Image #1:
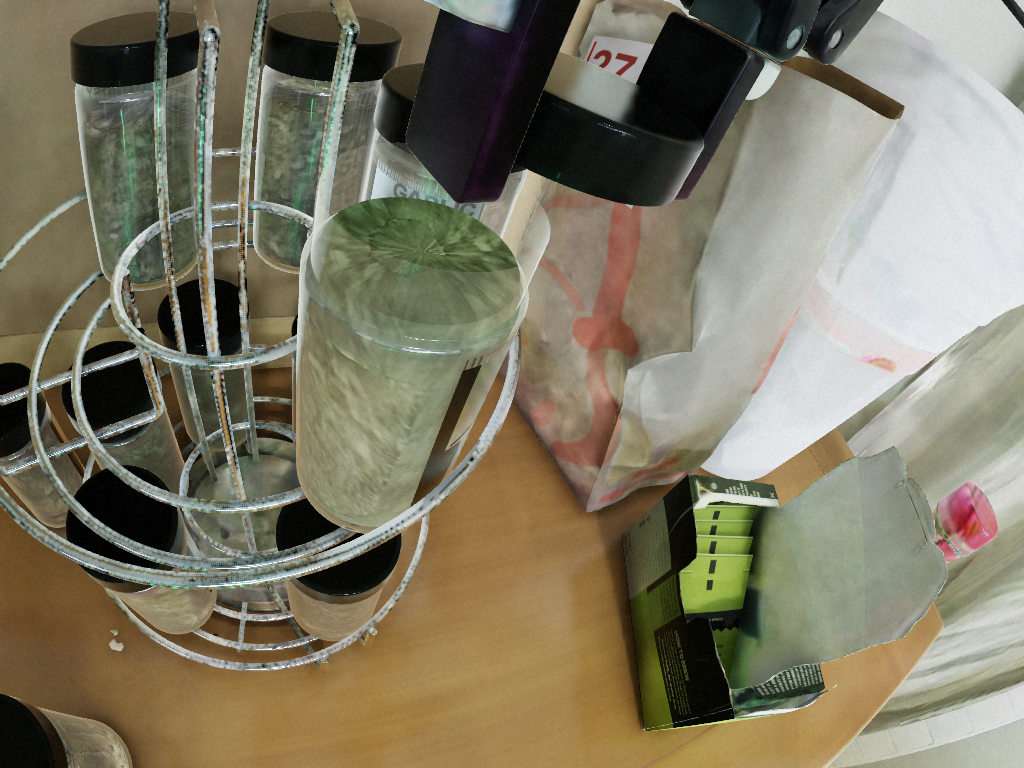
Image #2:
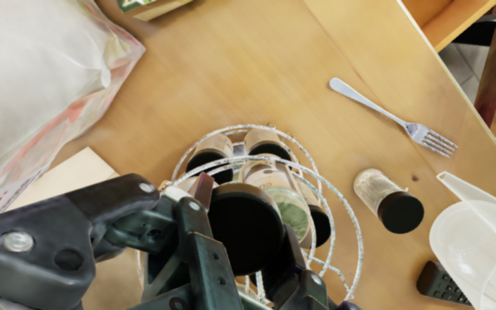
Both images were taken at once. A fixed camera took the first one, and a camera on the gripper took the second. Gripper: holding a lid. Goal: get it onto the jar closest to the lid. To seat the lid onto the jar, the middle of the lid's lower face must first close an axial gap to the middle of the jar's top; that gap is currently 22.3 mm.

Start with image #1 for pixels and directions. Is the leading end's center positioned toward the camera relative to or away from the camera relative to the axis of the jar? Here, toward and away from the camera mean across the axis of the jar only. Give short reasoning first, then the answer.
Image #1: leading end at [568, 140], jar at [422, 251]
Image #2: leading end at [236, 223], jar at [276, 224]
Let g be the gap along the axis, d the offset away from image #1's camera, and s the offset to the right in image #1
s ≈ 17.9 mm
In image #1 it looks 28.1 mm out along the axis: 0.81 g + 0.58 d - 0.07 s = 28.1
In image #2 it looks -19.3 mm across the axis (right is positive): -1.0 d + 0.01 s = -19.3
Solving: g = 22.3 mm, d = 19.5 mm
Answer: Away

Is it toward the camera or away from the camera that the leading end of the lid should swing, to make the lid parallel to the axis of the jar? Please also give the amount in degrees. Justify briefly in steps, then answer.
If it were straight, the lid would be seen about 71° from end-on
It's seen about 72° from end-on
Its back end leans 72 - 71 = 1° away from the camera, so its leading end points toward the camera
Answer: Away, 1°
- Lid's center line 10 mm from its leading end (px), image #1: [589, 94]
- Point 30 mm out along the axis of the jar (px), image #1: [469, 97]
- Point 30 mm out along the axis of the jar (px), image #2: [283, 254]
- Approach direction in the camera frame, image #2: [-0.04, -0.29, 0.96]
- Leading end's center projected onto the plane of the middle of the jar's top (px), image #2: [236, 204]
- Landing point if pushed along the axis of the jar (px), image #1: [528, 231]

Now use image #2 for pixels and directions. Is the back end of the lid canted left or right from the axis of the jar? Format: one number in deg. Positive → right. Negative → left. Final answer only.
-1
